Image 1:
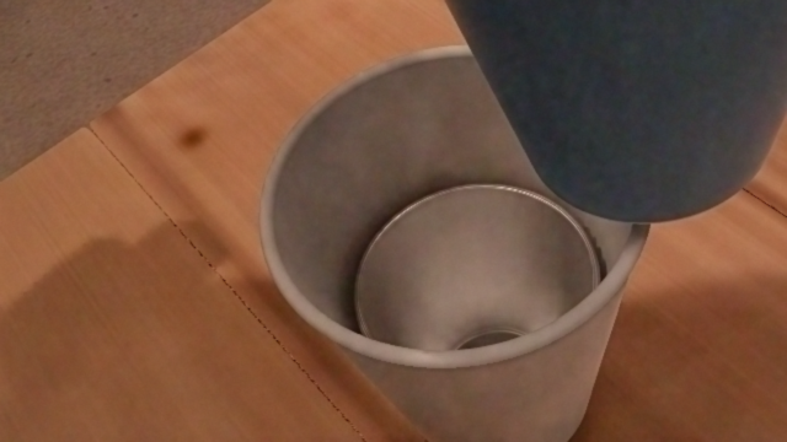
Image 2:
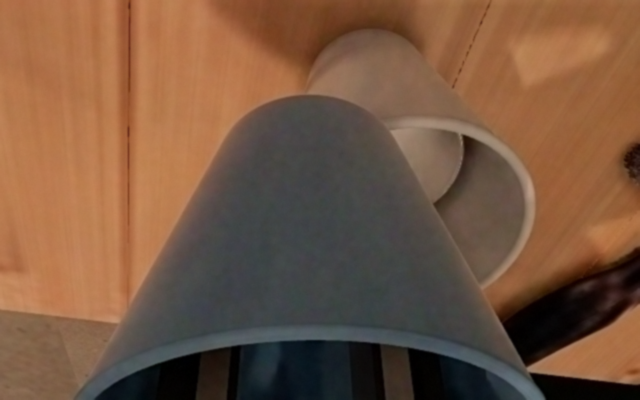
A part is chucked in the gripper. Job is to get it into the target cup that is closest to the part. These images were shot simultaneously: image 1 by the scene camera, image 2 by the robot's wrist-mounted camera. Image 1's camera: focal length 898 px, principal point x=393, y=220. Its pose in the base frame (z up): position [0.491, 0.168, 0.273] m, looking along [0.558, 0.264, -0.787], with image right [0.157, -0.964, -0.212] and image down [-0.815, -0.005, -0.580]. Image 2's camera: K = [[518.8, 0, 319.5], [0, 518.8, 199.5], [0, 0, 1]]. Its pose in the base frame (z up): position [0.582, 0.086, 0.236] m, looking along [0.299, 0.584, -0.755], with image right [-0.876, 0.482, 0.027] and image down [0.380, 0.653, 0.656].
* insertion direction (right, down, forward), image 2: [-0.03, -0.66, 0.75]
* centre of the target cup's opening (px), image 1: x=447, y=183
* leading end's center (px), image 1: x=646, y=136
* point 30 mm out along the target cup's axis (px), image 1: x=423, y=94
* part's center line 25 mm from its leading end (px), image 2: x=309, y=230
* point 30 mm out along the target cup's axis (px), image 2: x=411, y=308
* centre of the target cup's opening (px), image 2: x=397, y=237
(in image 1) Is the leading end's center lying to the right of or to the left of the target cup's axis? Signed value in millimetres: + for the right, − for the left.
45
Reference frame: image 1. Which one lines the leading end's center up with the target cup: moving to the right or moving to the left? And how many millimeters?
45 mm left
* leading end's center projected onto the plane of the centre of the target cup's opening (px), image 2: x=309, y=156
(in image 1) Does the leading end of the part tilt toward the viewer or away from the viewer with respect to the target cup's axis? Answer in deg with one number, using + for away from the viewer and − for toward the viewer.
-2.8
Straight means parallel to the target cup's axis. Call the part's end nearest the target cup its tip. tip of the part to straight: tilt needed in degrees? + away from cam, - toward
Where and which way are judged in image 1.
+2.8°
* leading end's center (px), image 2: x=309, y=166
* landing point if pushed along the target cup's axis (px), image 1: x=646, y=150
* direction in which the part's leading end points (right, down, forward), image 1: [0.25, 0.61, 0.75]
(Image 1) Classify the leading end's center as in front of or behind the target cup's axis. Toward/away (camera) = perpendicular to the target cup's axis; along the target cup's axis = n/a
behind
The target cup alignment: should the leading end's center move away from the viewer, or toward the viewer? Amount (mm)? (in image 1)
2 mm toward
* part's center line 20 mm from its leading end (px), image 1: x=642, y=69
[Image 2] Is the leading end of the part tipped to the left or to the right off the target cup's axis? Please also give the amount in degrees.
1.3 degrees right
